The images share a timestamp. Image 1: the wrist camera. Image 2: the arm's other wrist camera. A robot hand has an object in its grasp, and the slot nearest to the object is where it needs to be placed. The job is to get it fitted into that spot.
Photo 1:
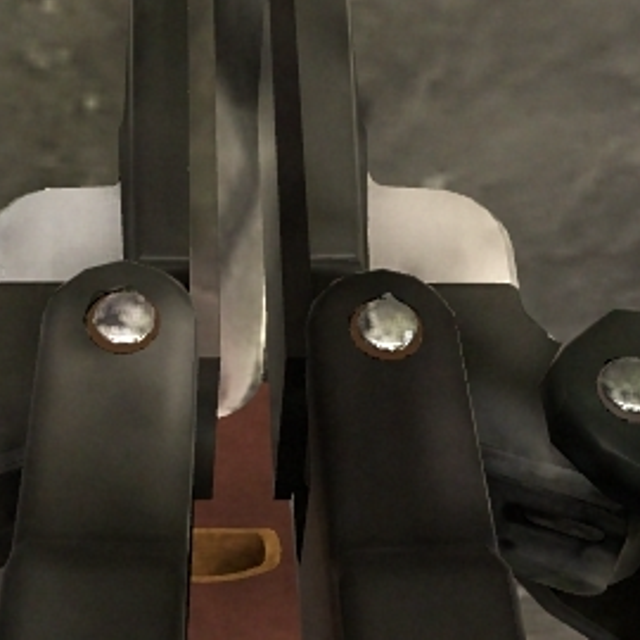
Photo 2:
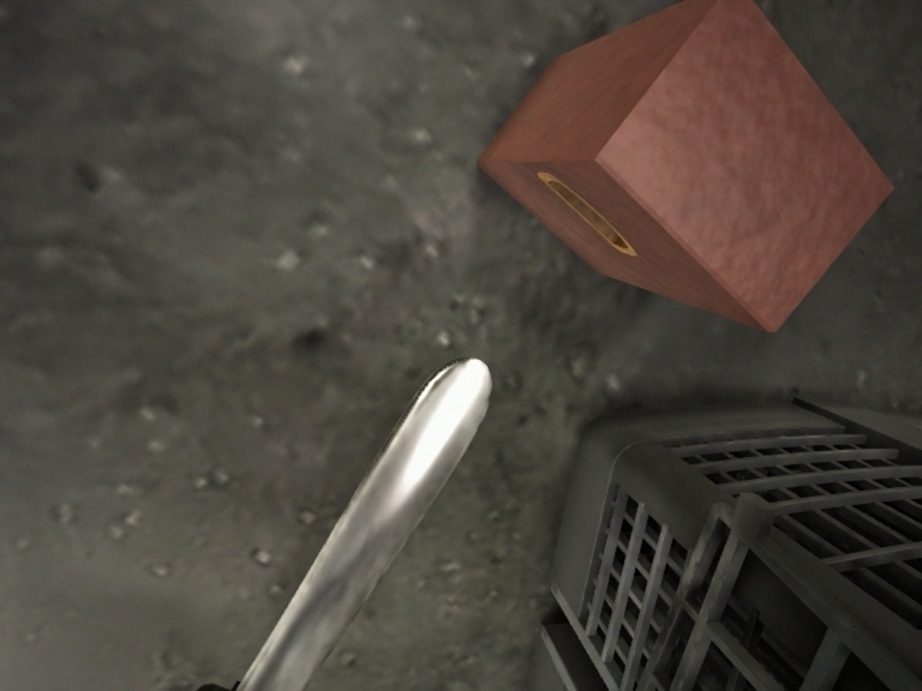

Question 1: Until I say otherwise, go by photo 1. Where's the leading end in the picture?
(212, 411)
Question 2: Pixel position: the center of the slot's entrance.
(202, 554)
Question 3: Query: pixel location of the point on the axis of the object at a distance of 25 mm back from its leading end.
(219, 297)
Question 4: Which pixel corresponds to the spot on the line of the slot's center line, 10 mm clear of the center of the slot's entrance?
(205, 505)
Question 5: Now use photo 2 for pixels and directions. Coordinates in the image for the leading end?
(480, 361)
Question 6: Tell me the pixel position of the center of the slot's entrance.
(590, 215)
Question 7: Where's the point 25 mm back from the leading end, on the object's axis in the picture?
(395, 493)
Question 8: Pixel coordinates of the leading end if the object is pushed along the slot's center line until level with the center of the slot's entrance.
(594, 215)
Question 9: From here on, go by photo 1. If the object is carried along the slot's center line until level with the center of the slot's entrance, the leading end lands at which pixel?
(204, 564)
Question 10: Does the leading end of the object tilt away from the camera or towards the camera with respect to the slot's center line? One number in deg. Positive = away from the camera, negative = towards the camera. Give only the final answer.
12
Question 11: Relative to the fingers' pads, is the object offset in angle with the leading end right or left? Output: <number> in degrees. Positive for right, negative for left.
-1
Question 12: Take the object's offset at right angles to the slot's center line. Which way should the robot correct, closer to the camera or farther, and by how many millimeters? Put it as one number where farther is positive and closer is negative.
+1.6 mm
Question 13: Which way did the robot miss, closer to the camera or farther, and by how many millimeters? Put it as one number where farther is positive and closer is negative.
-1.6 mm
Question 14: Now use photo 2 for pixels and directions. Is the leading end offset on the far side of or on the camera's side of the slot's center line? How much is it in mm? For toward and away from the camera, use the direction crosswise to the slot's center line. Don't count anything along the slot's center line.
1.6 mm to the camera's side
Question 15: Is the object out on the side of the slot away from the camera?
No
